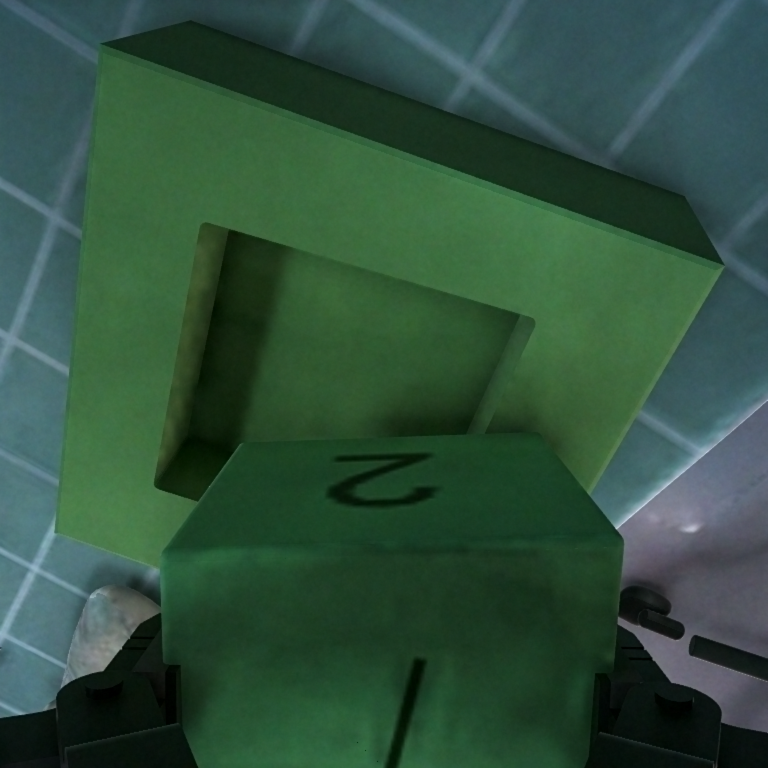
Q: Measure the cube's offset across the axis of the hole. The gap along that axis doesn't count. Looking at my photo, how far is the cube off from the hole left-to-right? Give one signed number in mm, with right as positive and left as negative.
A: +26 mm
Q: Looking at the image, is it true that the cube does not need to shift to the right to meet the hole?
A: Yes
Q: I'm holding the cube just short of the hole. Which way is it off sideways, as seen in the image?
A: Right.
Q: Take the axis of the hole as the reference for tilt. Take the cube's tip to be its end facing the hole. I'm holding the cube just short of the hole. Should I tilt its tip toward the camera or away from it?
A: Toward the camera.
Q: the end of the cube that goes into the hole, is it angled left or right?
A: left
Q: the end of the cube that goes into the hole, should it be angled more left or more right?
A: right
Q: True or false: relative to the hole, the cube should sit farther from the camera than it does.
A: False
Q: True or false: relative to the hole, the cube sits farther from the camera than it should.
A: True
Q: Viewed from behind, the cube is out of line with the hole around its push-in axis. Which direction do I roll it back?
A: Clockwise
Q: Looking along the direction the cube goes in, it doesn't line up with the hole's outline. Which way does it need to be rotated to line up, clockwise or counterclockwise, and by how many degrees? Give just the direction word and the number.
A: clockwise 17
